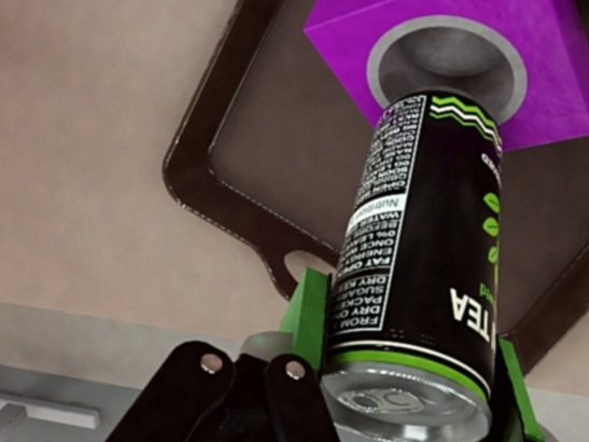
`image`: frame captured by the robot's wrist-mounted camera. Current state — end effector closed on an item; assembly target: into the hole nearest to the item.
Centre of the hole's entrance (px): [444, 82]
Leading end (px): [440, 124]
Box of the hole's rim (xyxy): [378, 26, 514, 129]
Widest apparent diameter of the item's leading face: 101 px
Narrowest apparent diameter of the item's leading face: 74 px
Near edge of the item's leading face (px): [446, 85]
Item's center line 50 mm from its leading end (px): [426, 215]
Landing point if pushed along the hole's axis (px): [441, 118]
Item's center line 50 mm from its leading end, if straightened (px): [424, 221]
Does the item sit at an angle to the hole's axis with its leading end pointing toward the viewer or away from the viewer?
Away
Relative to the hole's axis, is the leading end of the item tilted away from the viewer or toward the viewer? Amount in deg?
Away, 4 degrees
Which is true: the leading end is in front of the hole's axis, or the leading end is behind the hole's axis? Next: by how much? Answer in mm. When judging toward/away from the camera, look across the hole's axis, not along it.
Behind, 21.0 mm
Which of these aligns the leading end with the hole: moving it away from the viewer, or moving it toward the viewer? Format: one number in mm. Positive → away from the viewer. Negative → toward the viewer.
-21.0
